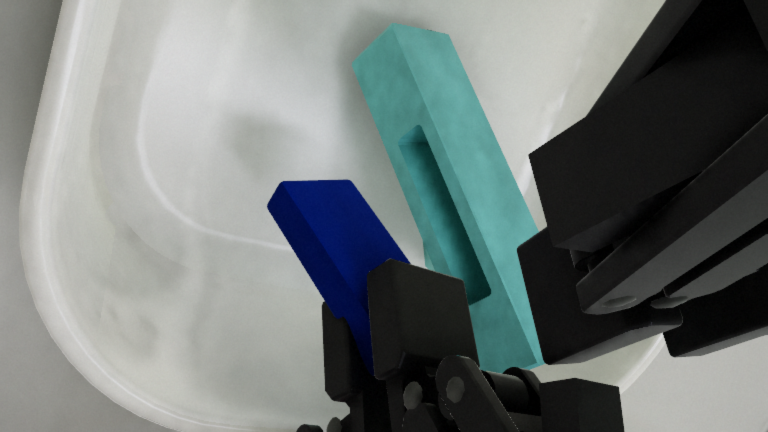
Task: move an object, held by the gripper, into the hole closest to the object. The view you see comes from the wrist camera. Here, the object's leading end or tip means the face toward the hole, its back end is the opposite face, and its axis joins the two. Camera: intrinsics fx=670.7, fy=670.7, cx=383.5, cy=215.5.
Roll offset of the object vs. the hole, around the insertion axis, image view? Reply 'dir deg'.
ccw 17

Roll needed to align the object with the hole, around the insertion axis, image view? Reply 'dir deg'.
cw 17

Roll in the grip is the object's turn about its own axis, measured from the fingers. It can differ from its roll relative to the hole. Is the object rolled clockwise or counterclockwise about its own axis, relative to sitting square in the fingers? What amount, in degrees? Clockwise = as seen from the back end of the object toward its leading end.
counterclockwise, 16°

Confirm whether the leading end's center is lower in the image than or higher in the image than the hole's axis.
lower

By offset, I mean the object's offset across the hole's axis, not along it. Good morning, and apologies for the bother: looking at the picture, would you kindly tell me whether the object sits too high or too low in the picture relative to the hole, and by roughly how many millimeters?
Too low, by 9.3 mm

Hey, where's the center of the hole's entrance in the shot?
(442, 213)

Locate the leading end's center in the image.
(393, 262)

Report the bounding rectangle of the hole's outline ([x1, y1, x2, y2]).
[396, 122, 492, 307]

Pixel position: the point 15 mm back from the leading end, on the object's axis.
(340, 270)

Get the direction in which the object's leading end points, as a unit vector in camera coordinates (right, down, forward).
[0.69, -0.06, 0.72]

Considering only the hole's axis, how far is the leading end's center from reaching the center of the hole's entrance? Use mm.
18.4 mm

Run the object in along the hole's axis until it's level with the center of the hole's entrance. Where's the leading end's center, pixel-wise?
(449, 253)

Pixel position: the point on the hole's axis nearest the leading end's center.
(386, 218)

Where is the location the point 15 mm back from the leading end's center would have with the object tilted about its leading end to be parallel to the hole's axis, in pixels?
(340, 270)
